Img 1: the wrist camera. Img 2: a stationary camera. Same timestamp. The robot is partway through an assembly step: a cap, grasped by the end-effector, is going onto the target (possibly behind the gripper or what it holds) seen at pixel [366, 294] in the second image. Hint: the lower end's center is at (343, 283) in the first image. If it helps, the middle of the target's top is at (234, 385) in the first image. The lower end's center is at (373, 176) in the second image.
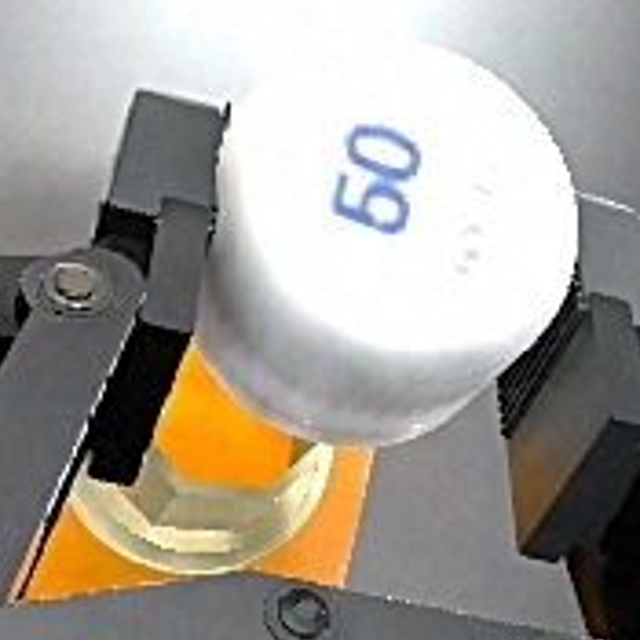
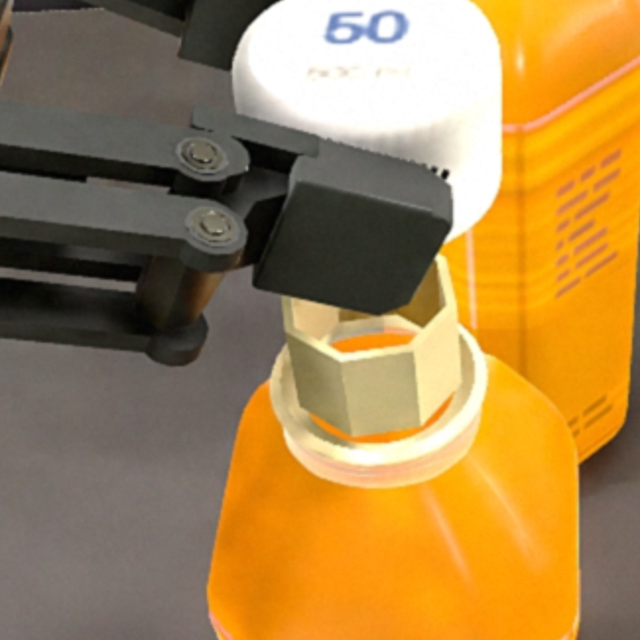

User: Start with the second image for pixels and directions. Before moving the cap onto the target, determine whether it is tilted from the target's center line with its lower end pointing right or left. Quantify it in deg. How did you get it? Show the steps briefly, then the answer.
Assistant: Lower end at (373, 176)
20 mm back along its center line: (363, 47)
If it were straight, that would be at (359, 48)
The difference has a component of 4.2 px right
At about 8.45 px/mm, that's 4.2 / 8.45 = 0.5 mm
Its top leans asin(0.5 / 20) = 1° that way, so its lower end points left
Final answer: left, 1°

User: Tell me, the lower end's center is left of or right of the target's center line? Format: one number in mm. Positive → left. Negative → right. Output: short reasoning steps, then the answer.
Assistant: Lower end at (373, 176), target at (366, 294)
Gap along the axis ≈ 26.2 mm
Pushed straight on, it lands at (389, 315)
Its miss has a component of 20.5 px right
Scale that way ≈ 6.98 px/mm
Offset = 20.5 / 6.98 = 2.9 mm
Final answer: -2.9

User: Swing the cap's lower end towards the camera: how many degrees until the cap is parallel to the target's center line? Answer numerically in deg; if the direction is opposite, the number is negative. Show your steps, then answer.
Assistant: If it were straight, the cap would be seen about 49° from end-on
It's seen about 50° from end-on
Its top leans 50 - 49 = 1° away from the camera, so its lower end points towards the camera
Final answer: -1

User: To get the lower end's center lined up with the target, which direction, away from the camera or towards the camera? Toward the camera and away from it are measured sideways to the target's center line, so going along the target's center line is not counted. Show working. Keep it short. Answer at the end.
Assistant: The second image: lower end at (373, 176), target at (366, 294)
The first image: lower end at (343, 283), target at (234, 385)
Let g be the gap along the axis, d the offset away from the second image's camera, and s the offset to the right in the second image
s ≈ 2.9 mm
In the second image it looks 15.0 mm out along the axis: 0.7 g + 0.71 d - 0.01 s = 15.0
In the first image it looks 2.6 mm across the axis (right is positive): -0.87 d - 0.49 s = 2.6
Solving: g = 26.2 mm, d = -4.6 mm
Final answer: away
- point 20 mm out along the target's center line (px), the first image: (278, 326)
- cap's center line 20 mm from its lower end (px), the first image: (409, 193)
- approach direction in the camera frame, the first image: [-0.30, 0.42, 0.86]
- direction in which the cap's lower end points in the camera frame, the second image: [0.12, 0.71, 0.70]
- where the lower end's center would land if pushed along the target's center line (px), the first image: (277, 366)
